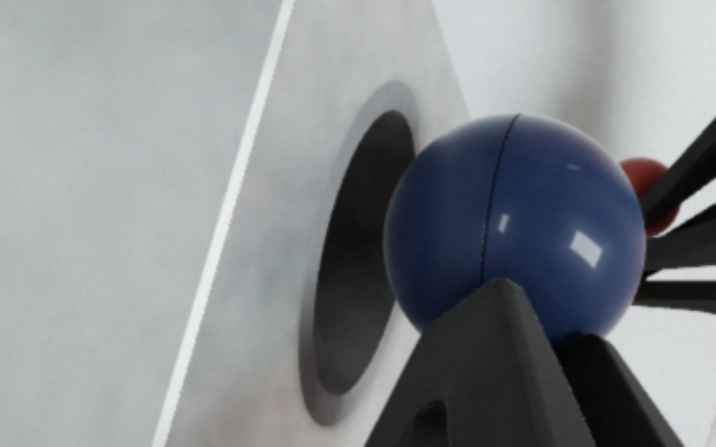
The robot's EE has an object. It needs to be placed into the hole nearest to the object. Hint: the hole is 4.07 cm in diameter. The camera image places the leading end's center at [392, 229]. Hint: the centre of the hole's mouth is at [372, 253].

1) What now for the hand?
Swing the object's back end 5° toward the bottom of the picture and 5° away from the viewer, pivoting on its leading end. Move the object 3.9 mm toward the bottom of the picture. Then guide it straight in.
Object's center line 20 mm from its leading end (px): [532, 245]
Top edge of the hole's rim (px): [402, 113]
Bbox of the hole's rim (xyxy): [313, 110, 415, 396]
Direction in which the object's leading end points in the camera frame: [-0.96, -0.10, 0.26]
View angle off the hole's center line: 74°
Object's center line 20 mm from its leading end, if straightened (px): [531, 257]
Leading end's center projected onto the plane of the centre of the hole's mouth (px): [377, 226]
